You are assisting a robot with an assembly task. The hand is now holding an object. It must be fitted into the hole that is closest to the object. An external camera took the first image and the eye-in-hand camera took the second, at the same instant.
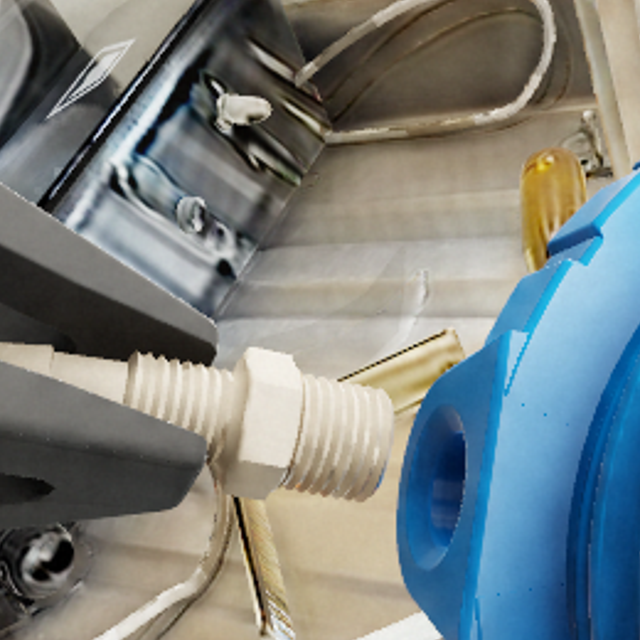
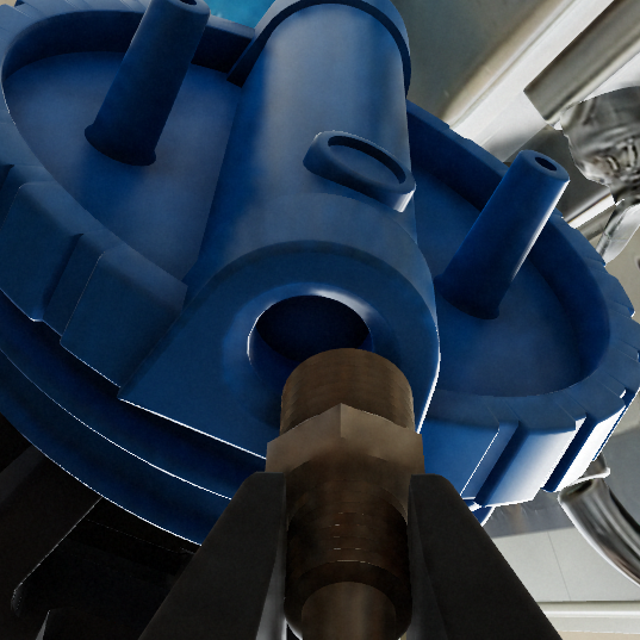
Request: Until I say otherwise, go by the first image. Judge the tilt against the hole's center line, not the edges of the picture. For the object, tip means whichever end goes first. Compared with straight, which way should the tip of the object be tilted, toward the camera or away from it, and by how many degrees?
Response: Toward the camera, 3.2°
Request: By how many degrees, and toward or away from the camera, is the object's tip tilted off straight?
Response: 3.2 degrees, away from the camera.
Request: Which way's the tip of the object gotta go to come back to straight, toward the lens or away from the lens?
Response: Toward
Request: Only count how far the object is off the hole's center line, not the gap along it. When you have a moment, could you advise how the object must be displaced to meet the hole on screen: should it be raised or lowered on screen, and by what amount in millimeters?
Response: Lowered, 3.7 mm
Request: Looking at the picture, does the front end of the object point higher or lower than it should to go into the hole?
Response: lower
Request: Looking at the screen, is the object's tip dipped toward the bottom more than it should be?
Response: Yes
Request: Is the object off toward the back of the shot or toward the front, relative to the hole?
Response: Toward the back
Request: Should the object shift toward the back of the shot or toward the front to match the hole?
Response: Toward the front
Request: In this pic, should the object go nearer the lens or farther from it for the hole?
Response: Nearer
